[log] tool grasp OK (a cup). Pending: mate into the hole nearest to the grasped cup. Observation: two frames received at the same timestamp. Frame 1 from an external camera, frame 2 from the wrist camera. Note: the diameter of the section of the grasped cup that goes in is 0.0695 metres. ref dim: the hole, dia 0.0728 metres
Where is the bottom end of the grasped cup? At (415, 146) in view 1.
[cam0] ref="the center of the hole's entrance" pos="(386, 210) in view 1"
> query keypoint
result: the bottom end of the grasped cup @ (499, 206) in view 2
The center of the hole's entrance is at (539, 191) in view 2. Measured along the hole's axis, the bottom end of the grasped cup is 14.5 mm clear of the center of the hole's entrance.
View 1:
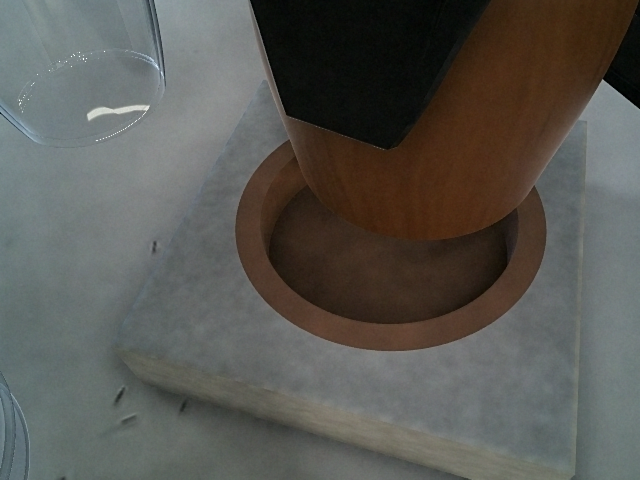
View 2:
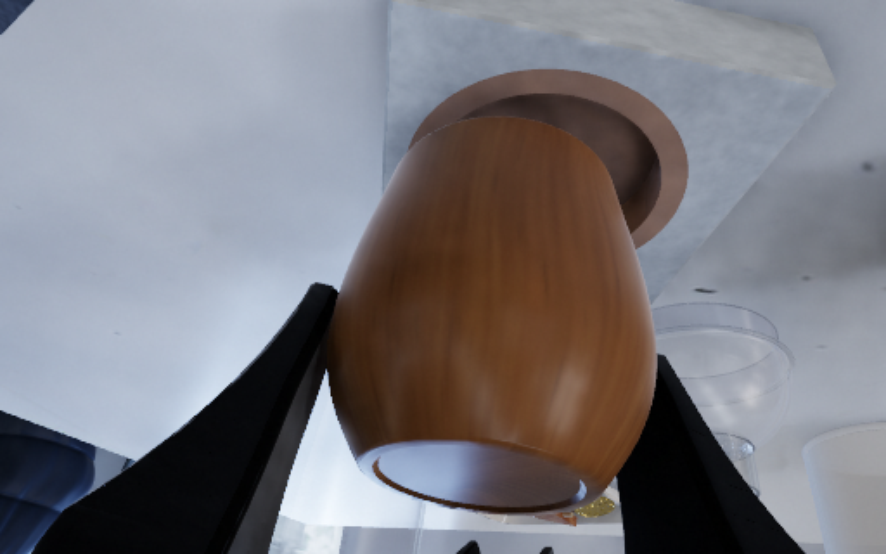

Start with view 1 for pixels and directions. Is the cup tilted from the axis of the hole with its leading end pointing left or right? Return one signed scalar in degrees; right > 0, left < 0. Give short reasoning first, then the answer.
Leading end at (415, 146)
10 mm back along its center line: (418, 118)
If it were straight, that would be at (418, 118)
The difference has a component of 0.7 px right
At about 3.88 px/mm, that's 0.7 / 3.88 = 0.2 mm
Its tail end leans asin(0.2 / 10) = 1° that way, so its leading end points left
Final answer: -1
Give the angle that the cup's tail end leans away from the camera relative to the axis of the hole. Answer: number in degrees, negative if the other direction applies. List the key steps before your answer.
If it were straight, the cup would be seen about 47° from end-on
It's seen about 45° from end-on
Its tail end leans 47 - 45 = 2° toward the camera, so its leading end points away from the camera
Final answer: -2
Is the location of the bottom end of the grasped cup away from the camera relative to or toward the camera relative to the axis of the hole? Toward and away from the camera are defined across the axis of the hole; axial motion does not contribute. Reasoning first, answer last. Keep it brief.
View 1: leading end at (415, 146), hole at (386, 210)
View 2: leading end at (499, 206), hole at (539, 191)
Let g be the gap along the axis, d the offset away from view 1's camera, and s the offset to the right in view 1
s ≈ 7.4 mm
In view 1 it looks 17.9 mm out along the axis: 0.64 g + 0.77 d - 0.03 s = 17.9
In view 2 it looks -11.2 mm across the axis (right is positive): -1.0 d + 0.04 s = -11.2
Solving: g = 14.5 mm, d = 11.5 mm
Final answer: Away
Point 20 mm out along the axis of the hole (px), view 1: (387, 160)
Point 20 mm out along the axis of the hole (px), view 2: (536, 239)
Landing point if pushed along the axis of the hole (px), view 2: (503, 172)
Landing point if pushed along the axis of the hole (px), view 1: (413, 182)
